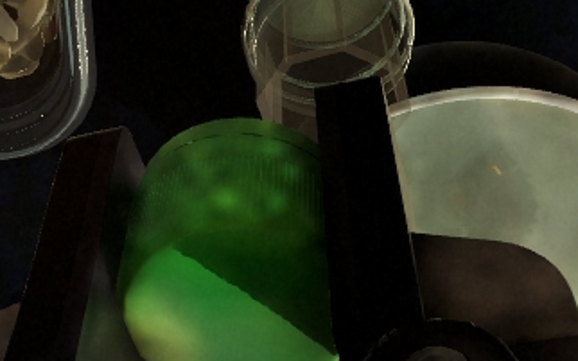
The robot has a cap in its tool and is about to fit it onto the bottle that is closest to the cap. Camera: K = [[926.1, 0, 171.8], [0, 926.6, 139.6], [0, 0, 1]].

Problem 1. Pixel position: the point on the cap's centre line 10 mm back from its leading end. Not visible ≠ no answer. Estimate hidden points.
(239, 262)
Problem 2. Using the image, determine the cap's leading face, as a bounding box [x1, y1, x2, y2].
[139, 116, 350, 285]
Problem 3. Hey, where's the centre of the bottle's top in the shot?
(333, 106)
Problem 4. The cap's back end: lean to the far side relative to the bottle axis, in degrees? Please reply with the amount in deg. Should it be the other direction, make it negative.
-5
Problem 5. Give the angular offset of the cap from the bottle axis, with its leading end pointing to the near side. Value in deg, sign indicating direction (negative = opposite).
-5
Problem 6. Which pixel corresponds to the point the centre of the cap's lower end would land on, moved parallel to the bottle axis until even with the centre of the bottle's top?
(245, 103)
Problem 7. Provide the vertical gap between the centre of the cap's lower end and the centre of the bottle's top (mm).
21
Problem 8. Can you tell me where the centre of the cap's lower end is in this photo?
(242, 206)
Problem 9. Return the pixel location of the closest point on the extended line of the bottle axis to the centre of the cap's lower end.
(343, 211)
